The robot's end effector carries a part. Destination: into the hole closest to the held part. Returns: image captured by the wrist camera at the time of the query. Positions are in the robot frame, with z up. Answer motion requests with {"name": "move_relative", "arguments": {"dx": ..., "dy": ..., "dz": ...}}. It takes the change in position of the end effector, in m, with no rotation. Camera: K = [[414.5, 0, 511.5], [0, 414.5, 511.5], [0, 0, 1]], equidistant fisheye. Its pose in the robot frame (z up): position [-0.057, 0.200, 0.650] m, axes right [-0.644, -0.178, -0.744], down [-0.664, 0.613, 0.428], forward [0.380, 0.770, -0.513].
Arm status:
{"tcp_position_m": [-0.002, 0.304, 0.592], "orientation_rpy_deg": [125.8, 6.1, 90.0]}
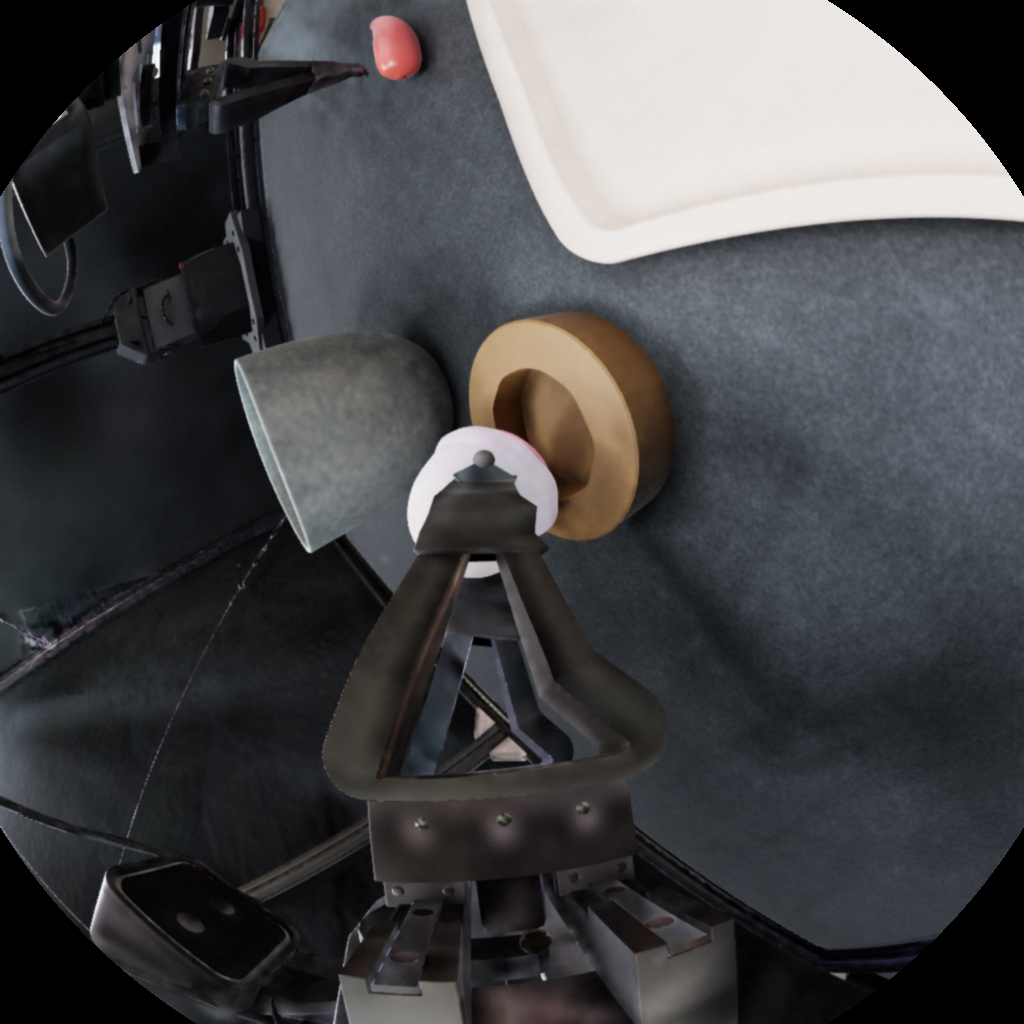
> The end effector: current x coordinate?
-0.002
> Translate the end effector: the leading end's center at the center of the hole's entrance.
{"name": "move_relative", "arguments": {"dx": -0.003, "dy": -0.012, "dz": -0.008}}
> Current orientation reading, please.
[125.8, 6.1, 90.0]
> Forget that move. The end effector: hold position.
{"name": "move_relative", "arguments": {"dx": 0.000, "dy": 0.000, "dz": 0.000}}
